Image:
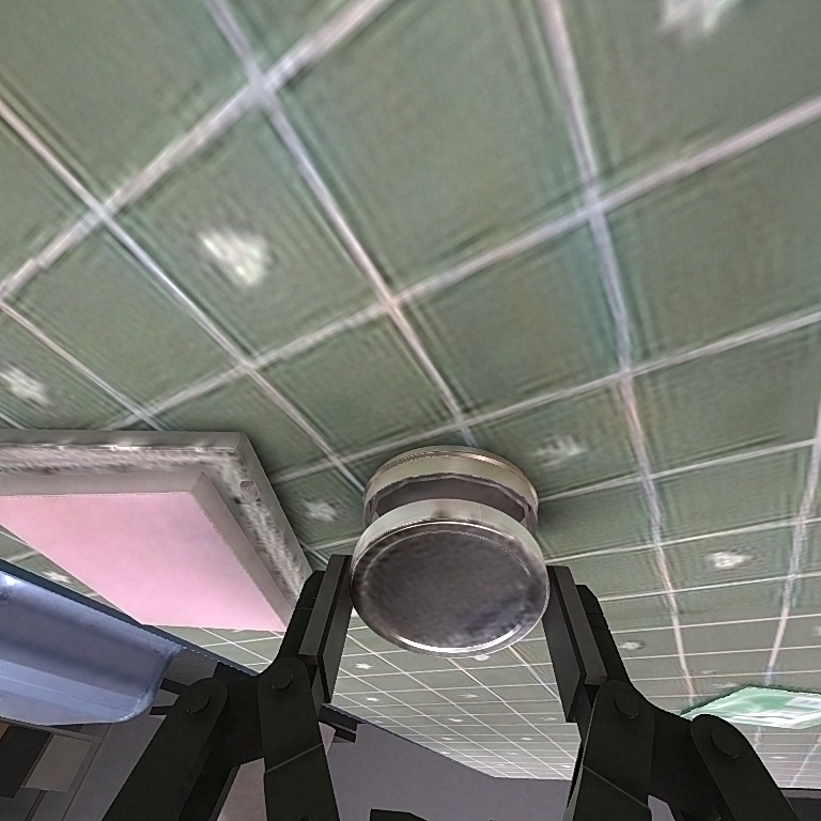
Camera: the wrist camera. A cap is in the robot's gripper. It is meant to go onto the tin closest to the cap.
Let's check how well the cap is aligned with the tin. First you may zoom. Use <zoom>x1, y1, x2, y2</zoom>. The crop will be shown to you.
<zoom>250, 330, 610, 690</zoom>
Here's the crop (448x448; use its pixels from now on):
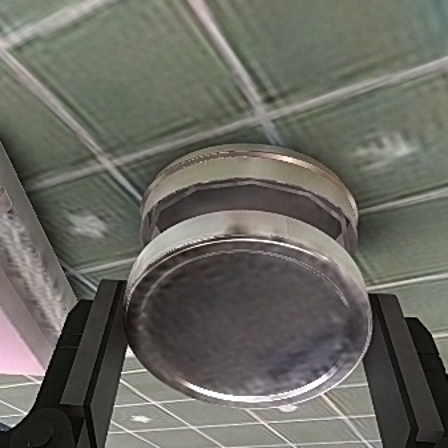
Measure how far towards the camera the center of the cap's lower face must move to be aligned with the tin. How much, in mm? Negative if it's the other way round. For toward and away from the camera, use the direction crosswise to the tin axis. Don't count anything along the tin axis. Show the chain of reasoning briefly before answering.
Leading end at (244, 304), tin at (246, 246)
Gap along the axis ≈ 15.3 mm
Pushed straight on, it lands at (244, 255)
Its miss has a component of 9.7 px away from the camera
Scale that way ≈ 1.79 px/mm
Offset = 9.7 / 1.79 = 5.4 mm
Answer: +5.4
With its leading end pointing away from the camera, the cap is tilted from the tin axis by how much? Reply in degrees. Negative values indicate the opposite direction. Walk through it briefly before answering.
If it were straight, the cap would be seen about 65° from end-on
It's seen about 48° from end-on
Its back end leans 65 - 48 = 17° towards the camera, so its leading end points away from the camera
Answer: +17
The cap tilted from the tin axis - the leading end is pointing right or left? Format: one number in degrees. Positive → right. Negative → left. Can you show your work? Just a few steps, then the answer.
Leading end at (244, 304)
10 mm back along its center line: (244, 335)
If it were straight, that would be at (244, 341)
The difference has a component of 0.6 px right
At about 3.8 px/mm, that's 0.6 / 3.8 = 0.2 mm
Its back end leans asin(0.2 / 10) = 1° that way, so its leading end points left
Answer: -1
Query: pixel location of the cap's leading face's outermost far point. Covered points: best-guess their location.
(244, 382)
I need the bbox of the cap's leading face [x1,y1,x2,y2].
[126, 209, 366, 382]
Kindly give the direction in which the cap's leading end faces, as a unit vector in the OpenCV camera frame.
[0.07, -0.44, 0.90]
